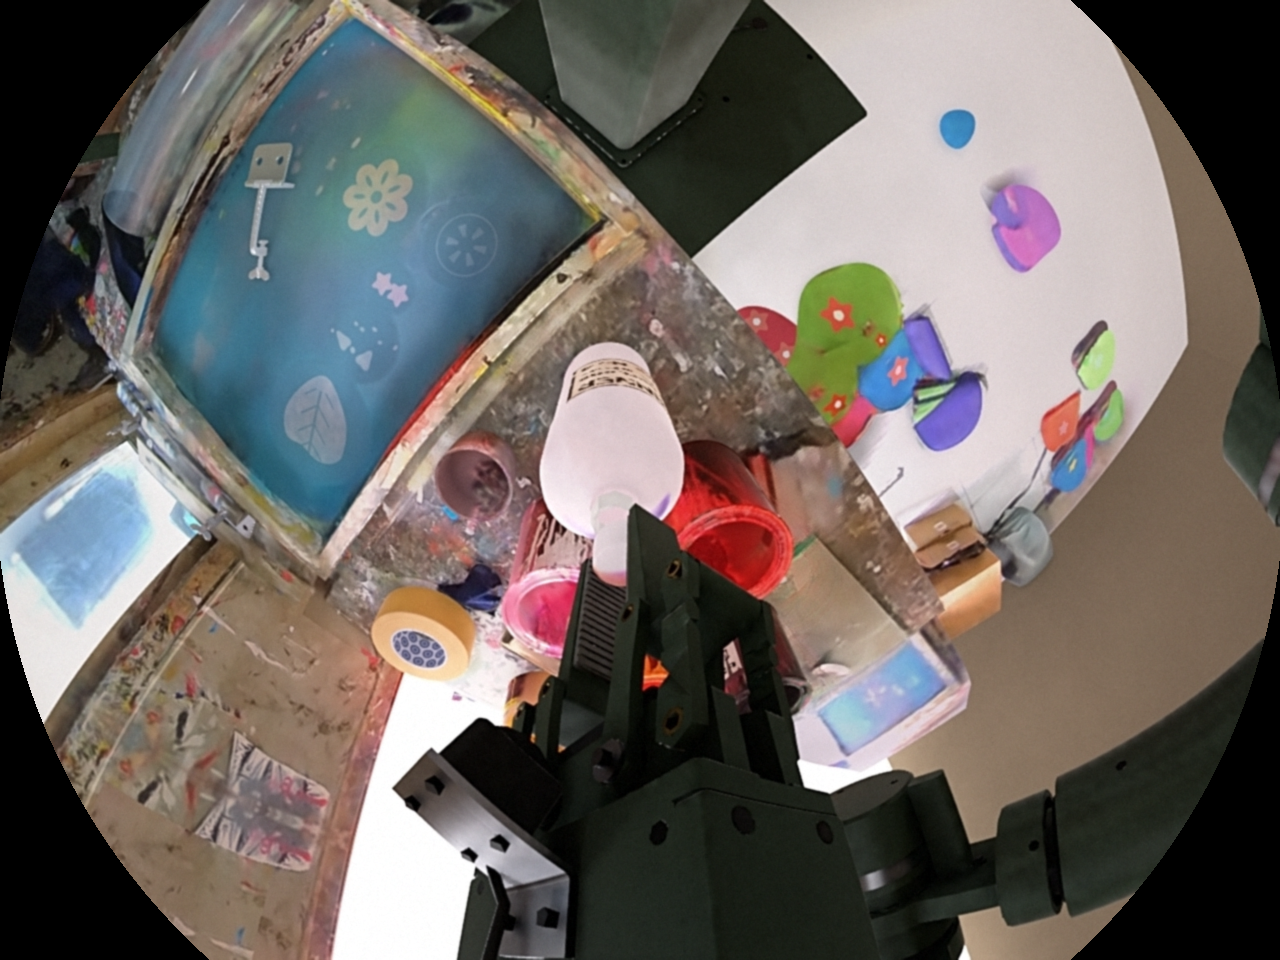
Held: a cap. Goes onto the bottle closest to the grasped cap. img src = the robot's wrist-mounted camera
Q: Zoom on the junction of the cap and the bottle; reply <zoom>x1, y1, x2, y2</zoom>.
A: <zoom>560, 460, 680, 580</zoom>
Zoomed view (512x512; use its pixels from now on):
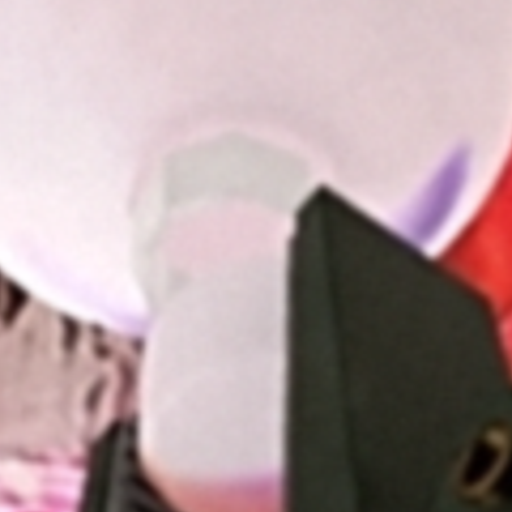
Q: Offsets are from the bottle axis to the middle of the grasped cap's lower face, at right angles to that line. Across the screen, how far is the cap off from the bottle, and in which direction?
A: 3 mm to the right
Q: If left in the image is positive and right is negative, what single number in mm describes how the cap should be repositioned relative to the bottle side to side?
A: +3 mm
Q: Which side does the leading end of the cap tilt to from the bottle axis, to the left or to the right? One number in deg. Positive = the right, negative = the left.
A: 2
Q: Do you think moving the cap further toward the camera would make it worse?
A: No
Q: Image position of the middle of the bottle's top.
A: (235,275)
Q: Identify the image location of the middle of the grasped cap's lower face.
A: (269,360)
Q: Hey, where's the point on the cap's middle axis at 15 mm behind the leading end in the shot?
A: (273,443)
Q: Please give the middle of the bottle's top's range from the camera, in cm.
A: 20.6 cm
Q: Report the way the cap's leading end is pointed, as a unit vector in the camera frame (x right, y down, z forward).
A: [-0.06, -0.44, 0.90]
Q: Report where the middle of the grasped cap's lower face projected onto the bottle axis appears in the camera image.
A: (237,303)
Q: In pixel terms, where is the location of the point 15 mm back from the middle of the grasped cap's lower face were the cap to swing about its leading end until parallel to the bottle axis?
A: (278,445)
